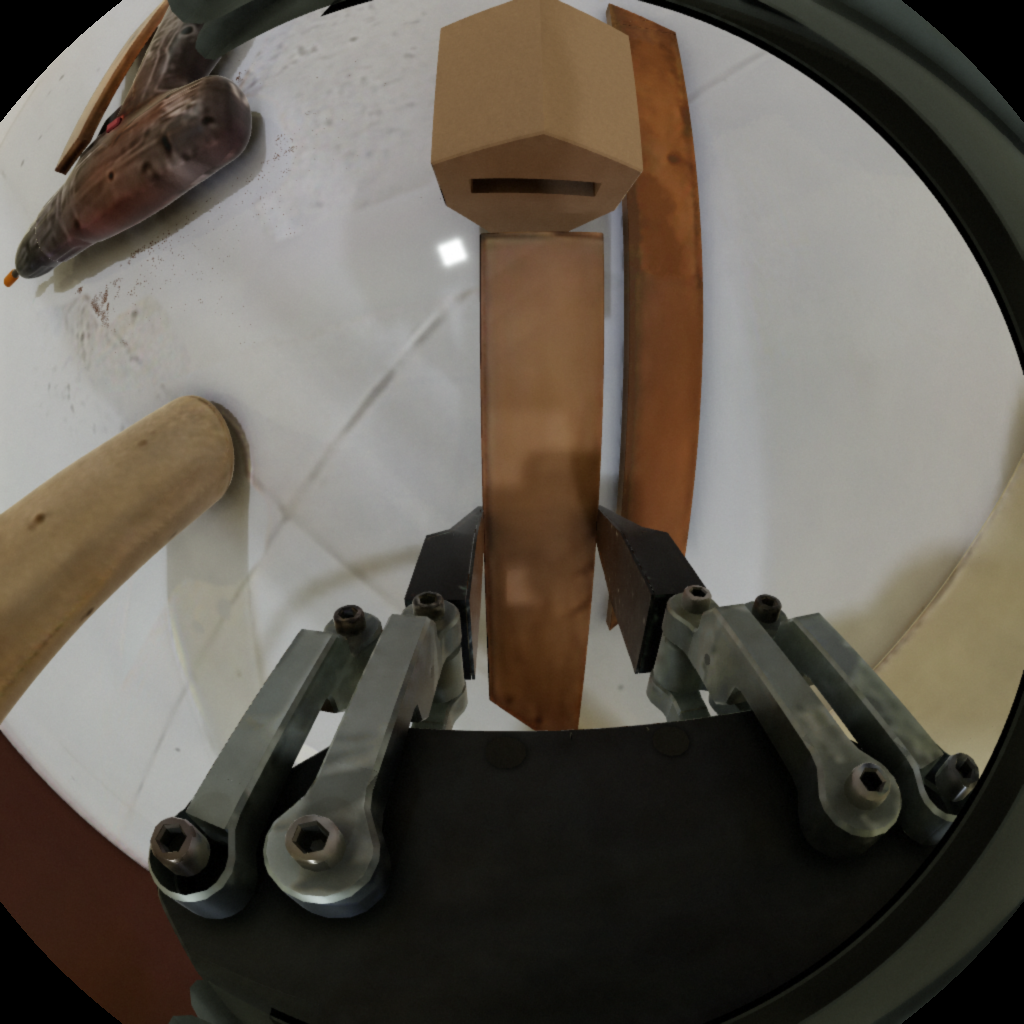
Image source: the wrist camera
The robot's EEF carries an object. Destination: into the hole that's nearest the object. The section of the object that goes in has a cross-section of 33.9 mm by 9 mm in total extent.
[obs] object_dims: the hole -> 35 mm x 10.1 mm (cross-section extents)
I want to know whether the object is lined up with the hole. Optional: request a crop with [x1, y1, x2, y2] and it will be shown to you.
[220, 90, 800, 670]
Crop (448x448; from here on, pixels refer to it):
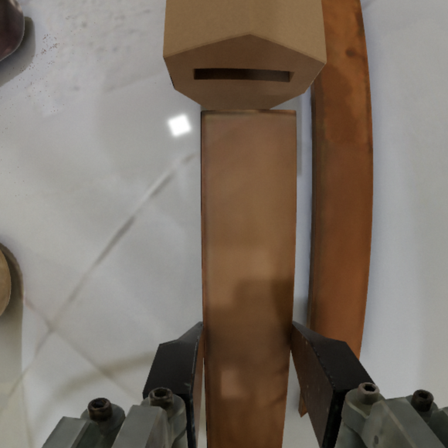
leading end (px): [248, 110]
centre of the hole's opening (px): [243, 74]
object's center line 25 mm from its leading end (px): [248, 175]
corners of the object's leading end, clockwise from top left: [200, 107], [296, 109], [291, 116], [202, 114]
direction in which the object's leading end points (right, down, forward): [-0.01, -0.95, -0.32]
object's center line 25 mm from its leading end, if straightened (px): [248, 175]
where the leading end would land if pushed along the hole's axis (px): [247, 81]
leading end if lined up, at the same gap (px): [243, 105]

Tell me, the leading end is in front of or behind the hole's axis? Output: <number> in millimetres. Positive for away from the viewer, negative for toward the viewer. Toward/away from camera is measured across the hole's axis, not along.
6.5

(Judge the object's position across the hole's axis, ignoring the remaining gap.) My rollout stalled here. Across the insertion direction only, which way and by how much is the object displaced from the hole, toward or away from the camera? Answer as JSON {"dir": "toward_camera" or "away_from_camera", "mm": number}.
{"dir": "away_from_camera", "mm": 6.5}

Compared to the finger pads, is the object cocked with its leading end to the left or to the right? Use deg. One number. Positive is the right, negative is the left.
0

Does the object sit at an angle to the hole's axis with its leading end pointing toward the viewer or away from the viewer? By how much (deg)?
1 degree toward

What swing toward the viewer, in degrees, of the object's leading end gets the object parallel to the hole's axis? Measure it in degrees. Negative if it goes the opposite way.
-1
